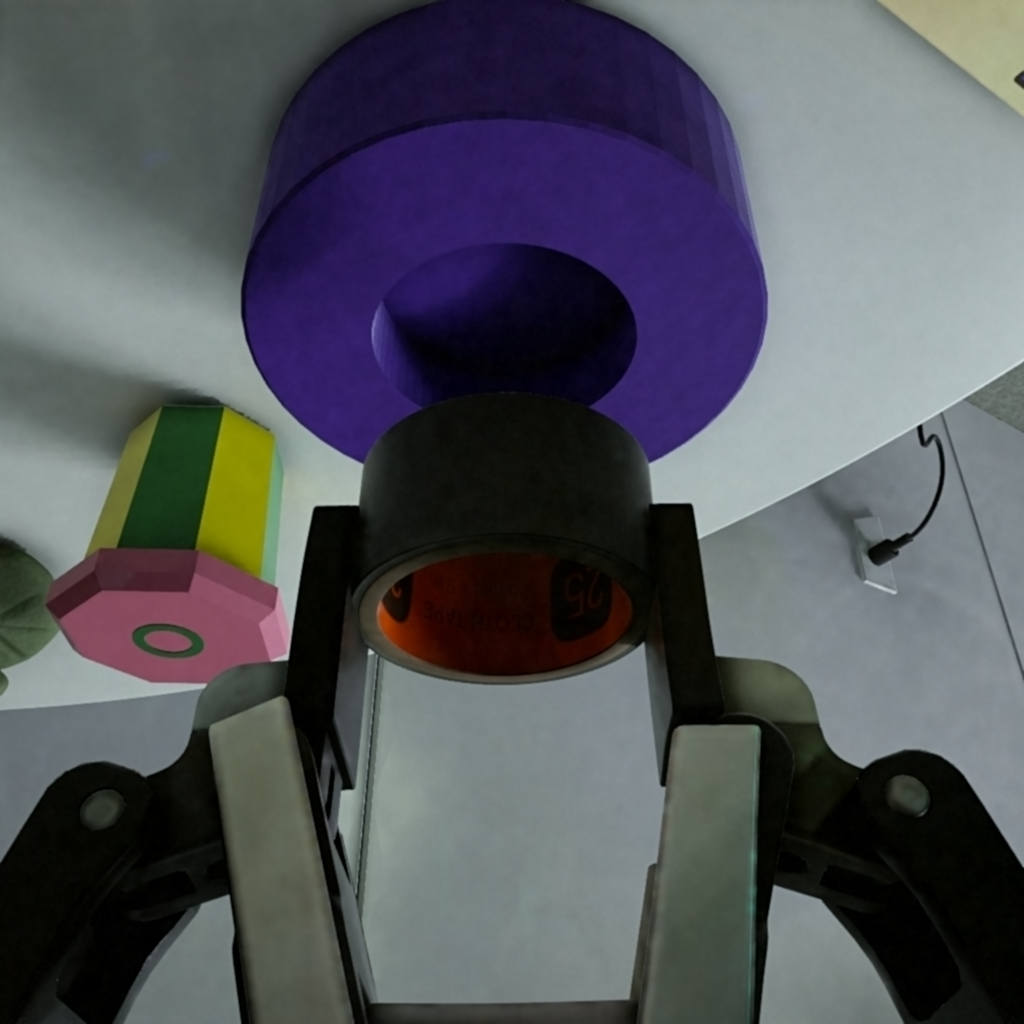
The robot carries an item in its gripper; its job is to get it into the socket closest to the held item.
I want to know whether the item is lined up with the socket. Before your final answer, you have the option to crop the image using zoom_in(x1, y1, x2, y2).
zoom_in(150, 140, 720, 710)
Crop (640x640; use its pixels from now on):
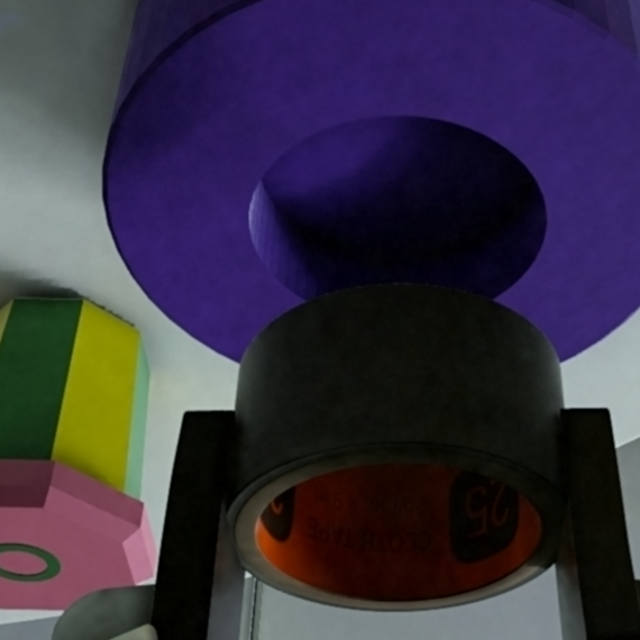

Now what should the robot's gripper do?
It's lined up and straight, so push it straight in.
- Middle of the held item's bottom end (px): (399, 385)
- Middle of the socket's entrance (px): (398, 229)
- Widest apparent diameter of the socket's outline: 297 px
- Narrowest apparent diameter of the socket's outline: 207 px
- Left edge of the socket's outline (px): (249, 228)
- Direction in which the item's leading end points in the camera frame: [-0.01, -0.82, 0.57]
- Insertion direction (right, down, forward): [0.00, -0.82, 0.58]
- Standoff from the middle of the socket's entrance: 31.6 mm
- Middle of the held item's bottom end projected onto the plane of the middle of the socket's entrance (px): (400, 229)
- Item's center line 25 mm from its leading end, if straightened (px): (398, 536)
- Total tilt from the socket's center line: 1°
